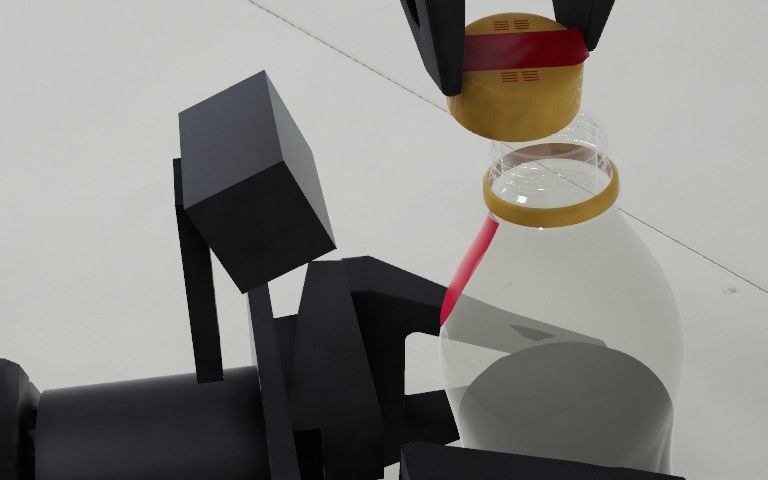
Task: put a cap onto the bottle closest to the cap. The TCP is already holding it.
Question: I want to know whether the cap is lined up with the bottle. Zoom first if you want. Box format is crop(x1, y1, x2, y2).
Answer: crop(390, 0, 670, 280)
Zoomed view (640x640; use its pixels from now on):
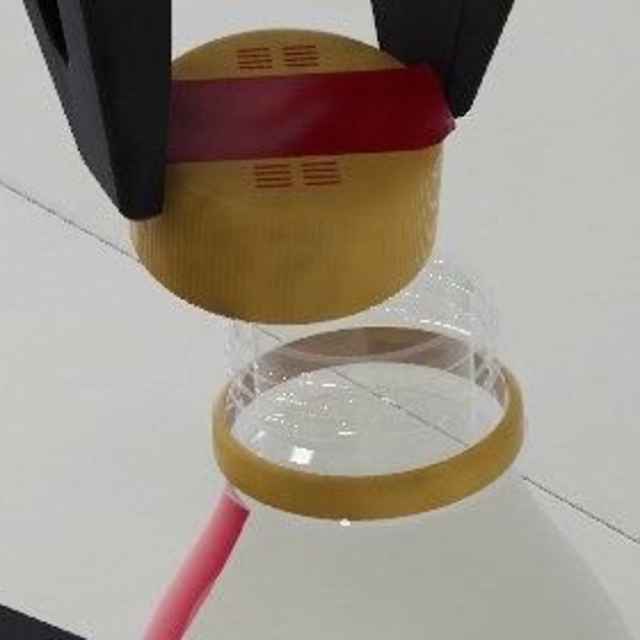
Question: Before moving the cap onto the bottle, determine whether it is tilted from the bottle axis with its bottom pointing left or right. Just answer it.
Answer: Left
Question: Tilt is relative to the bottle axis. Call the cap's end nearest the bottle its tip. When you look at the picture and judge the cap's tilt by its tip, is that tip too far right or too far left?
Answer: The tip is too far left.
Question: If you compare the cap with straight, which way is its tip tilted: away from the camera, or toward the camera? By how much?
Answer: Away from the camera, 13 degrees
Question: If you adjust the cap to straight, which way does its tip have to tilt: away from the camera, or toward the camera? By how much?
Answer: Toward the camera, 13 degrees
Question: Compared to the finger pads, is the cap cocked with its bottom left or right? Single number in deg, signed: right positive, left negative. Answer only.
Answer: 0
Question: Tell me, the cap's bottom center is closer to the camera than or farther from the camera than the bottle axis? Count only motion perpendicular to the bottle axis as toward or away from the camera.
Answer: Farther
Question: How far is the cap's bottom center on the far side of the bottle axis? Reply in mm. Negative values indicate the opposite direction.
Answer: 2.1
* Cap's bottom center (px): (282, 220)
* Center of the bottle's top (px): (359, 297)
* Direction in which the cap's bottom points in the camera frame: [0.05, 0.67, 0.74]
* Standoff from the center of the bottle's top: 8.1 mm
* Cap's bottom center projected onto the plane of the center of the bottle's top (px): (288, 293)
